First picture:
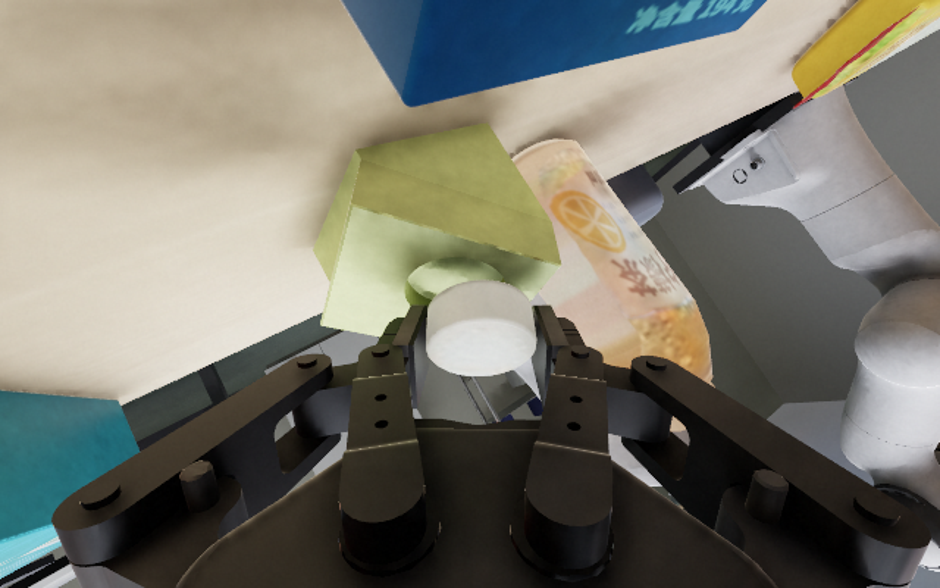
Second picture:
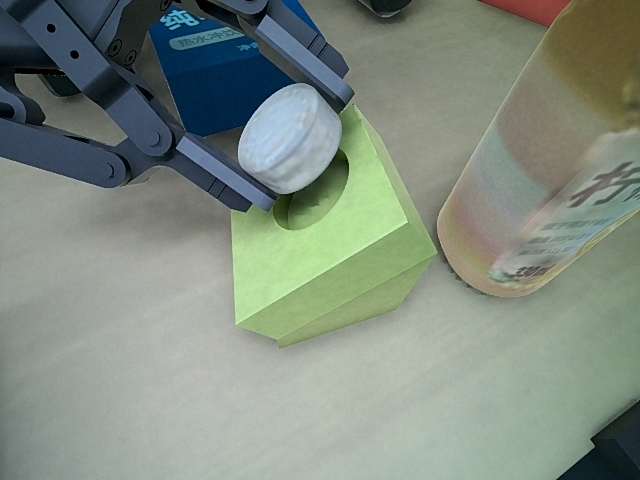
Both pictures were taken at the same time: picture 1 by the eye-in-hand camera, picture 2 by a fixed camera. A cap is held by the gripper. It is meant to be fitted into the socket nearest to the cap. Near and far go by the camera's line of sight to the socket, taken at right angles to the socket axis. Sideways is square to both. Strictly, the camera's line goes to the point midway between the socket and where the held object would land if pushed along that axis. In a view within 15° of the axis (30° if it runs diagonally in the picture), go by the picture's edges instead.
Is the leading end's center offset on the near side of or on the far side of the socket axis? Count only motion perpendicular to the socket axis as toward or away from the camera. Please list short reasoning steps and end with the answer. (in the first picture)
The first picture: leading end at [479, 312], socket at [455, 292]
The second picture: leading end at [301, 151], socket at [308, 186]
Let g be the gap along the axis, d the offset away from the first picture's camera, and s the offset to the right in the first picture
s ≈ 8.9 mm
In the first picture it looks 7.5 mm out along the axis: 0.77 g + 0.63 d - 0.02 s = 7.5
In the second picture it looks 10.6 mm out along the axis: 0.81 g - 0.59 d = 10.6
Solving: g = 11.6 mm, d = -2.0 mm
Final answer: near side
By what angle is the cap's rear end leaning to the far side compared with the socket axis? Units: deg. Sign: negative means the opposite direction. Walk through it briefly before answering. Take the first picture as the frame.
If it were straight, the cap would be seen about 54° from end-on
It's seen about 54° from end-on
Its rear end leans 54 - 54 = 0°
Final answer: 0
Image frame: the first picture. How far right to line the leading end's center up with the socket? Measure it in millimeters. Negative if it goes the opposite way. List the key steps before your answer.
Leading end at [479, 312], socket at [455, 292]
Gap along the axis ≈ 11.6 mm
Pushed straight in, it lands at [478, 288]
Its miss has a component of 22.6 px right
Scale that way ≈ 2.54 px/mm
Offset = 22.6 / 2.54 = 8.9 mm
Final answer: -8.9
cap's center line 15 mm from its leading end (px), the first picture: [481, 347]
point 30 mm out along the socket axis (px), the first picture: [456, 359]
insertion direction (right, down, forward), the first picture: [-0.03, -0.78, 0.63]
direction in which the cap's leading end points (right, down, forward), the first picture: [-0.03, -0.78, 0.62]
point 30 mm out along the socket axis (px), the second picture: [256, 143]
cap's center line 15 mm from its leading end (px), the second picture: [276, 127]
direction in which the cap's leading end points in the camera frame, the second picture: [0.59, 0.42, 0.69]
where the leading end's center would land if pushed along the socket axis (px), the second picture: [319, 168]
